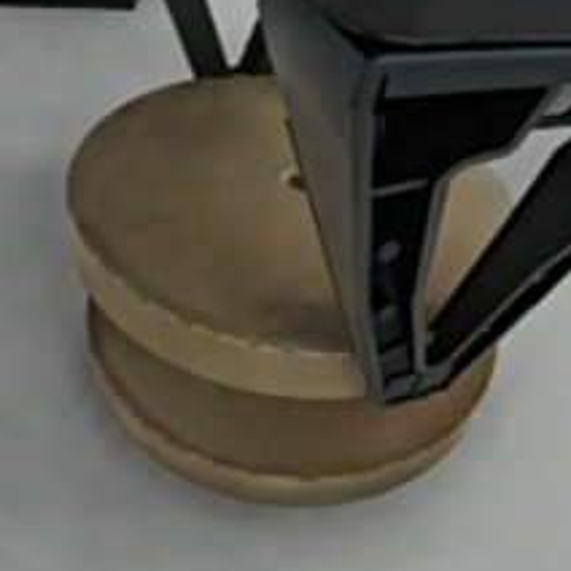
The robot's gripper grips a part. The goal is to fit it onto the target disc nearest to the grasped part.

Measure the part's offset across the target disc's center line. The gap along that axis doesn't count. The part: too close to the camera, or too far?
Too far

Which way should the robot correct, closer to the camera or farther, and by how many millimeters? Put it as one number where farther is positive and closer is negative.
-3.2 mm

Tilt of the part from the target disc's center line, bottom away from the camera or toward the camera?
Toward

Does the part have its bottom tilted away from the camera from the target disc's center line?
No

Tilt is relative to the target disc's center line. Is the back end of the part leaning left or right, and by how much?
Right, 3.6°

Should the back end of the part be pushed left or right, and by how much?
Left, 3.6°
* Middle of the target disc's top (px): (295, 298)
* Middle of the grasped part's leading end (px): (293, 224)
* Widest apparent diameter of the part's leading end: 441 px
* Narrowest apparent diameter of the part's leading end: 281 px
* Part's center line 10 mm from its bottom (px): (300, 184)
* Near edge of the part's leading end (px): (274, 396)
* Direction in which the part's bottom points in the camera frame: [-0.14, 0.80, 0.59]
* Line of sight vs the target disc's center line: 44.7 deg
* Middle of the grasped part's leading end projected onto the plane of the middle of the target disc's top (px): (287, 287)
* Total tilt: 4.1 deg
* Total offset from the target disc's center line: 3.9 mm
